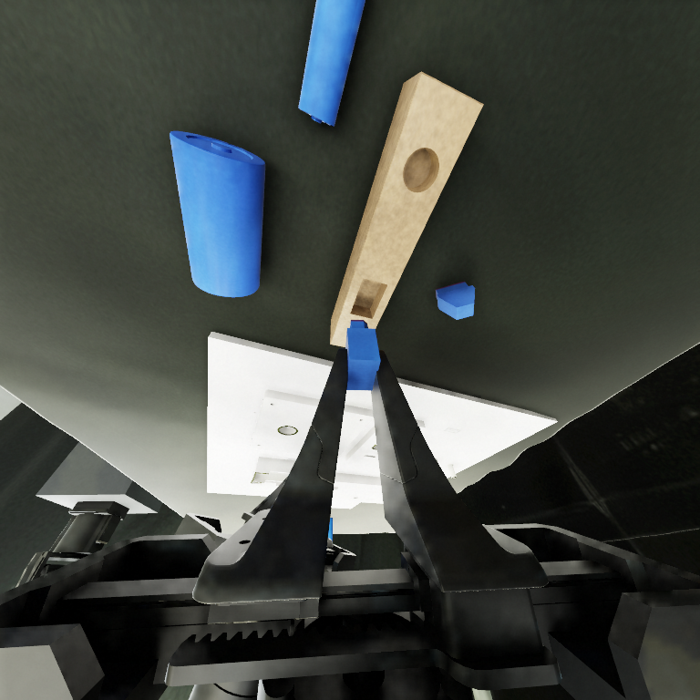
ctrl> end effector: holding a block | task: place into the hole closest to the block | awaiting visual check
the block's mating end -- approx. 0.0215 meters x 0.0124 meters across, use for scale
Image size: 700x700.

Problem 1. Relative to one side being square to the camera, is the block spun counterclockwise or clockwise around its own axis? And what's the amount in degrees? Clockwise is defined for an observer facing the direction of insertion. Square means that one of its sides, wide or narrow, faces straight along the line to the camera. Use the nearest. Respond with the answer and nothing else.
Clockwise, 9°

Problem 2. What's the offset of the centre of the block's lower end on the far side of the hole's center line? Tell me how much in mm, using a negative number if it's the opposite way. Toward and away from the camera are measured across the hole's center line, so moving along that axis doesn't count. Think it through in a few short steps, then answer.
Leading end at x=357, y=333, hole at x=368, y=300
Gap along the axis ≈ 22.0 mm
Pushed straight in, it lands at x=354, y=308
Its miss has a component of 6.0 px farther from the camera
Scale that way ≈ 1.53 px/mm
Offset = 6.0 / 1.53 = 3.9 mm
So: 3.9

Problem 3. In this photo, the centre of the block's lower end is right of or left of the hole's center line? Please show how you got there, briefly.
Leading end at x=357, y=333, hole at x=368, y=300
Gap along the axis ≈ 22.0 mm
Pushed straight in, it lands at x=354, y=308
Its miss has a component of 14.3 px left
Scale that way ≈ 1.79 px/mm
Offset = 14.3 / 1.79 = 8.0 mm
So: Left

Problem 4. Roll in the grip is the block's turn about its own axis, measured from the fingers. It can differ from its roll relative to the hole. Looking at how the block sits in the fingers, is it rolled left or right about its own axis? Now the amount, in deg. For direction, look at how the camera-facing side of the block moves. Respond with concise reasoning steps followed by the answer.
Across its leading end, its midline runs from x=349, y=332 to x=365, y=333
Square in the fingers, that would run from x=349, y=332 to x=365, y=333
So it's rolled about 0°
So: 0°

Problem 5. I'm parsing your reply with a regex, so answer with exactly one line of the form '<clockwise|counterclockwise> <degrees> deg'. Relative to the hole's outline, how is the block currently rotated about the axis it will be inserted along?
counterclockwise 13 deg

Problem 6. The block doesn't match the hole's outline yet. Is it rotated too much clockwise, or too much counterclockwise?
It's rotated too much counterclockwise.

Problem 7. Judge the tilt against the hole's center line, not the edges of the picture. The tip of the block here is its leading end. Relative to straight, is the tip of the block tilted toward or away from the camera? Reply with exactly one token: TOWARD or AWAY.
TOWARD

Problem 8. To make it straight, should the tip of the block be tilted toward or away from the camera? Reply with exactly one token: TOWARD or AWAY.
AWAY

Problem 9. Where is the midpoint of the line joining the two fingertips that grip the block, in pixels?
x=356, y=353

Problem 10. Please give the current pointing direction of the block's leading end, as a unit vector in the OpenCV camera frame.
[-0.04, -0.73, 0.68]

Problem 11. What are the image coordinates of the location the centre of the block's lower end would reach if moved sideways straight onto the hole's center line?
x=372, y=324
